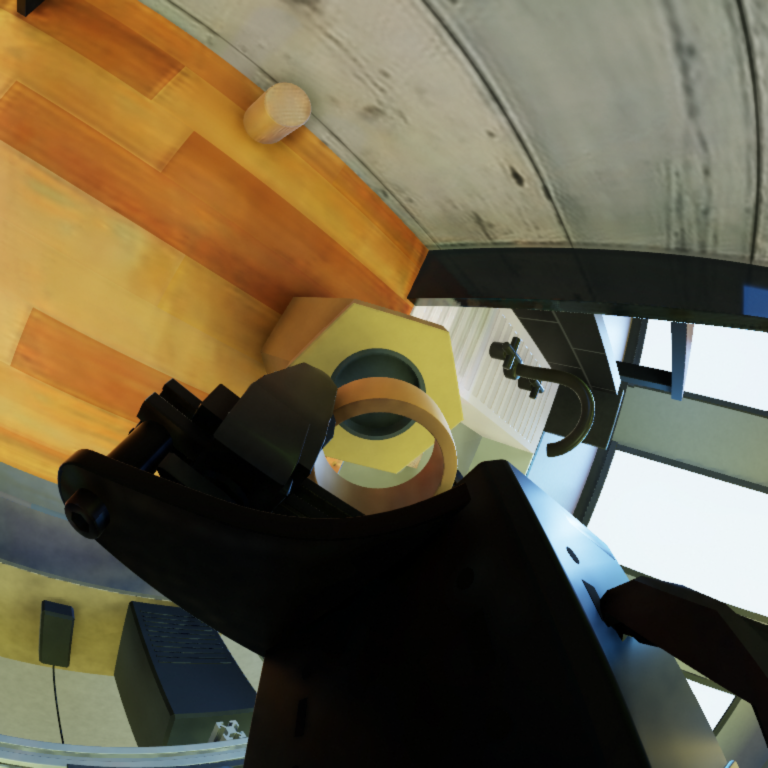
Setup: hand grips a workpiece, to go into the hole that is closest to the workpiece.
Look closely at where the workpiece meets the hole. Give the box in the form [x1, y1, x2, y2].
[280, 160, 640, 520]
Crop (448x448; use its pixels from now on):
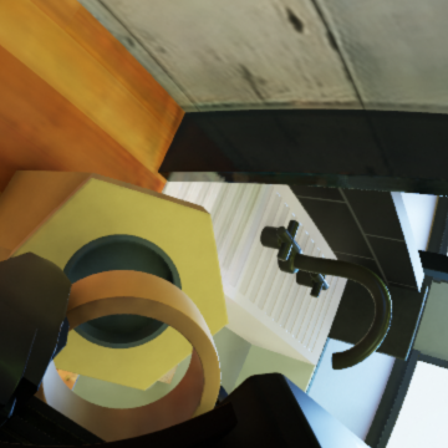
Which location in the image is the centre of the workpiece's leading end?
(122, 351)
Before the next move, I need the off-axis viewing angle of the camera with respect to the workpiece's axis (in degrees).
29°
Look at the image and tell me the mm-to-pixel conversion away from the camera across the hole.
2.5
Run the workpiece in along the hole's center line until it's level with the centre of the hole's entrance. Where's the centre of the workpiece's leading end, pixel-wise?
(117, 260)
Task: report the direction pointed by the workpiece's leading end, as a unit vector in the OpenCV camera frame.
[-0.03, -0.35, 0.94]
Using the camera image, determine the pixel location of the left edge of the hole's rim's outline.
(64, 297)
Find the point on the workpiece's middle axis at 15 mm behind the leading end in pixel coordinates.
(123, 387)
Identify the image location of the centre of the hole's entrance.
(120, 294)
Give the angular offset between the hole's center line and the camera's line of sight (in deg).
22°
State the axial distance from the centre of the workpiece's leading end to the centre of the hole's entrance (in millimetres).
69 mm
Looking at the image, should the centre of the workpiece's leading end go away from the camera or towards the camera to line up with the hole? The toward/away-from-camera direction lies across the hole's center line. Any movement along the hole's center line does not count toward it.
Away
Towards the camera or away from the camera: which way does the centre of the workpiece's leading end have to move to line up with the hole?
Away
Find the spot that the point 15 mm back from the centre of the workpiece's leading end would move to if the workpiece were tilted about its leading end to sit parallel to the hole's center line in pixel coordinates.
(124, 386)
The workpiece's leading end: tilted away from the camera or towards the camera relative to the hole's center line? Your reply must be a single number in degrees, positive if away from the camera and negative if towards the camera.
0
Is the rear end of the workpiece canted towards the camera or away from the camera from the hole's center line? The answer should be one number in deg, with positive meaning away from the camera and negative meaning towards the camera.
0
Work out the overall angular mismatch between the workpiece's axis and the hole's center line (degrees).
1°
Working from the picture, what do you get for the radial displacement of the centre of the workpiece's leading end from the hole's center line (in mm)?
13 mm
